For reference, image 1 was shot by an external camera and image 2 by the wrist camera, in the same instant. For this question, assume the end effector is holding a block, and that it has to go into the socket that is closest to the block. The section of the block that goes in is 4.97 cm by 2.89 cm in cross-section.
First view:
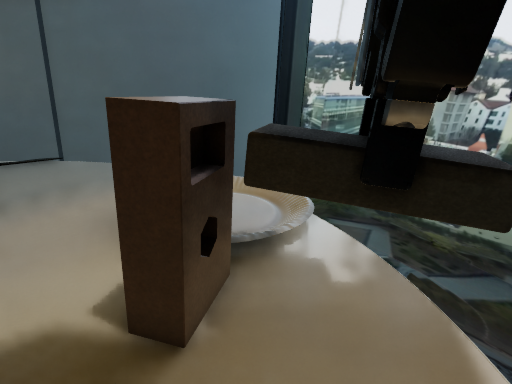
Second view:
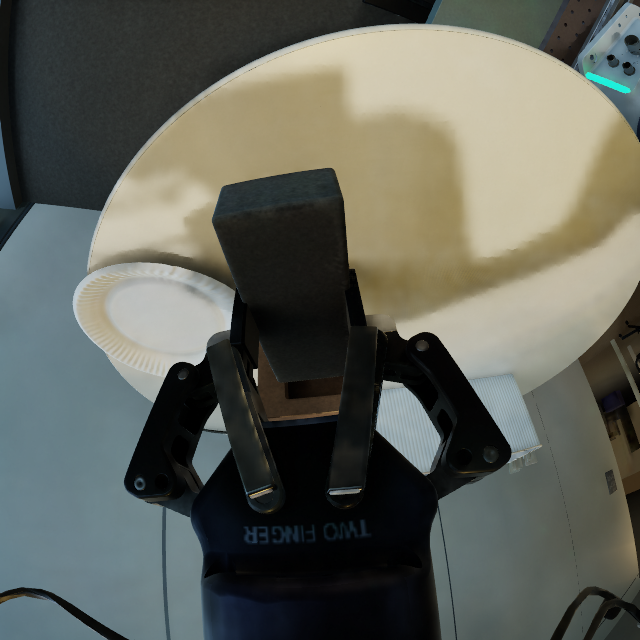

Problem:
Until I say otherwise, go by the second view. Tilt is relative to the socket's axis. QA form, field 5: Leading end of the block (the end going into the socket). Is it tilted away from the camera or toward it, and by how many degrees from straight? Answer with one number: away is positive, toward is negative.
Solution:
-3.1°

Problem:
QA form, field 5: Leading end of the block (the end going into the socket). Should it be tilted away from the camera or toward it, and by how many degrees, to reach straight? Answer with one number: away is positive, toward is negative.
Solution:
3.1°

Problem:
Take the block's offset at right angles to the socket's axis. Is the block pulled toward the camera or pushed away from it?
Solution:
pulled

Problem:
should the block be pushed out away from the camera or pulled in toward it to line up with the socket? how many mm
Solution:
pushed out away from the camera, 2.3 mm
